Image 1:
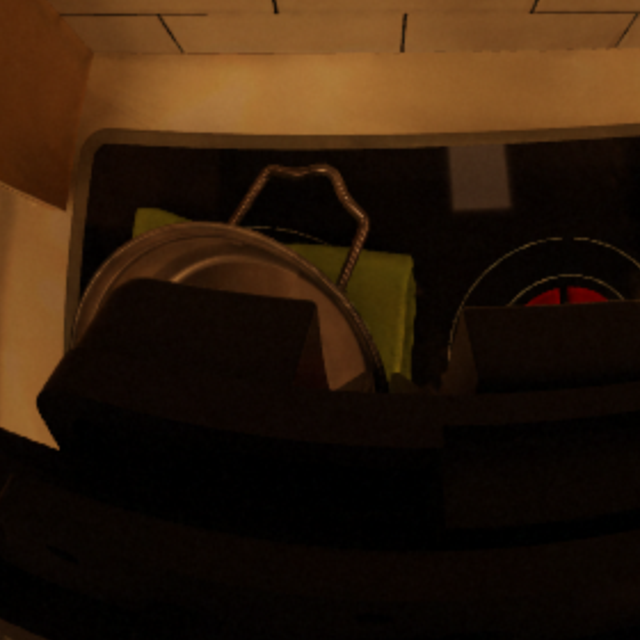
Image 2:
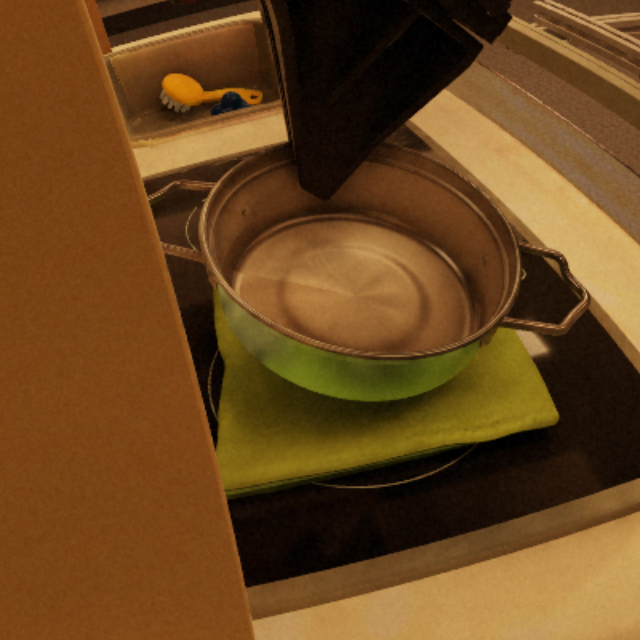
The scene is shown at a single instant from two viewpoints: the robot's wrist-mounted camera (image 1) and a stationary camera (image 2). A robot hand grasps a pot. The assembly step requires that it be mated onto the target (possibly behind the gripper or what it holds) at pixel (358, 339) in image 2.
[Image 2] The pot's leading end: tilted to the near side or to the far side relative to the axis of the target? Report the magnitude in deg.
Far side, 9°
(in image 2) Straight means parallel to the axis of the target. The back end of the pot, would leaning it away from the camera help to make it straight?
Yes
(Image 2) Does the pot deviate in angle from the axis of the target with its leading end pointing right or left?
Left
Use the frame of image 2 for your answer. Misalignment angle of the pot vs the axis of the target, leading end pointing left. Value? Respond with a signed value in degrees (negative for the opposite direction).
10
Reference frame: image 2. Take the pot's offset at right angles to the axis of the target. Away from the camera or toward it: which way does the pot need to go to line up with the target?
toward
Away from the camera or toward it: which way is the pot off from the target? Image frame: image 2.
away
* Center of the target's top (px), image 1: (254, 370)
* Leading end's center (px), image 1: (249, 374)
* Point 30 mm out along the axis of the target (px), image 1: (234, 379)
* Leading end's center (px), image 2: (353, 298)
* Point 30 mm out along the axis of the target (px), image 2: (352, 264)
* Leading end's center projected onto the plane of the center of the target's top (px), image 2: (356, 336)
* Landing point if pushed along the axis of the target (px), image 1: (259, 369)
